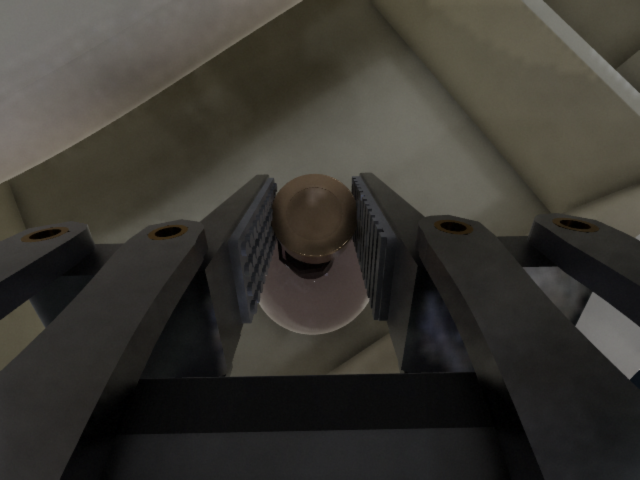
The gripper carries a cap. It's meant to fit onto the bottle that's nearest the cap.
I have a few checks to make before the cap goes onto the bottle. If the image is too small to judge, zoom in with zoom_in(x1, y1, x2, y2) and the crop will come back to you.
zoom_in(230, 190, 380, 340)
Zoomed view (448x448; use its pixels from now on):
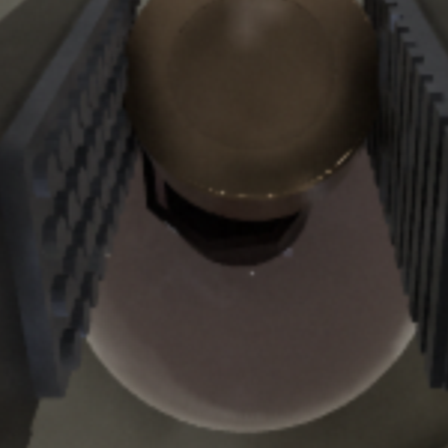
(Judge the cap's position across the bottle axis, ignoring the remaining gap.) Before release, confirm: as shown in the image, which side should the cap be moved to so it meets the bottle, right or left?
Left
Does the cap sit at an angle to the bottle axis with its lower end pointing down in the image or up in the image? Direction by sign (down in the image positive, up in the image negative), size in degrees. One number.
0.9
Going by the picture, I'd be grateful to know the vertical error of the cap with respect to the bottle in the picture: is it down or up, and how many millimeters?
Up, 7 mm
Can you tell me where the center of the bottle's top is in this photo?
(229, 161)
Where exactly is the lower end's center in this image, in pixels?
(254, 107)
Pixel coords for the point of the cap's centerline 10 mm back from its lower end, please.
(253, 82)
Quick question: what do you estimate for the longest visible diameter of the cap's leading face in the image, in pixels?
231 px
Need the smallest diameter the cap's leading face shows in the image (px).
220 px
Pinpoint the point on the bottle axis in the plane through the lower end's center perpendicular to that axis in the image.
(228, 157)
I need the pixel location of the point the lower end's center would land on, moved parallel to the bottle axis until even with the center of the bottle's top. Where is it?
(255, 111)
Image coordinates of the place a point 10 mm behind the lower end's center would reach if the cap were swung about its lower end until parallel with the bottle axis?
(251, 83)
